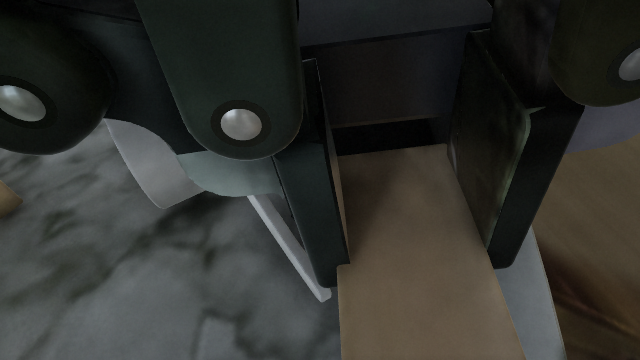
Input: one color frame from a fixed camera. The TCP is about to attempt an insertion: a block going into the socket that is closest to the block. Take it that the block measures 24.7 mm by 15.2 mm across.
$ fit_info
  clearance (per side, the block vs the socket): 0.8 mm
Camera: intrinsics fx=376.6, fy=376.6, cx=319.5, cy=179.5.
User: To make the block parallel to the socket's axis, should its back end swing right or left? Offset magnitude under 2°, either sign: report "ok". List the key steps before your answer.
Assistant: Leading end at (388, 172)
30 mm back along its center line: (413, 300)
If it were straight, that would be at (413, 300)
The difference has a component of 0.2 px right
At about 5.94 px/mm, that's 0.2 / 5.94 = 0.0 mm
Its back end leans asin(0.0 / 30) = 0° that way
Answer: ok
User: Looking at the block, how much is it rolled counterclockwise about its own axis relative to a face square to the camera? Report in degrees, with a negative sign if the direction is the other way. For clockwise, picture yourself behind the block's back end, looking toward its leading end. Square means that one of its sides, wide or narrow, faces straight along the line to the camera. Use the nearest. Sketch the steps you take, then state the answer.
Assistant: Across its leading end, its midline runs from (334, 178) to (444, 166)
Square to the camera, that would run from (335, 182) to (444, 161)
So it's rolled about 7° clockwise
Answer: -7
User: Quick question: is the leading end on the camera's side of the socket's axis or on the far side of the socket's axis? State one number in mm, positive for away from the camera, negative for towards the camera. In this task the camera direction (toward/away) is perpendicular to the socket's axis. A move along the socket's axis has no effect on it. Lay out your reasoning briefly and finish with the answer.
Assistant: Leading end at (388, 172), socket at (388, 151)
Gap along the axis ≈ 2.9 mm
Pushed straight in, it lands at (386, 163)
Its miss has a component of 11.3 px away from the camera
Scale that way ≈ 3.09 px/mm
Offset = 11.3 / 3.09 = 3.7 mm
Answer: +3.7
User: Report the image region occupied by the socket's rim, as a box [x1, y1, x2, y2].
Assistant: [325, 115, 453, 182]
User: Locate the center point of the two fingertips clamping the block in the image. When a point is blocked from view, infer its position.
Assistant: (399, 235)
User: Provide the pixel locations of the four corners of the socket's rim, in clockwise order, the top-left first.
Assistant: (325, 129), (453, 115), (444, 171), (333, 182)
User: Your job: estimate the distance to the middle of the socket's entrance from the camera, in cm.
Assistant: 8.5 cm
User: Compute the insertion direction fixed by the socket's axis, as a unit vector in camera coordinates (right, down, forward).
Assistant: [-0.02, -0.74, 0.67]
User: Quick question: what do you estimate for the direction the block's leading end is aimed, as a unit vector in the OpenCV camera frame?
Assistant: [-0.02, -0.74, 0.67]
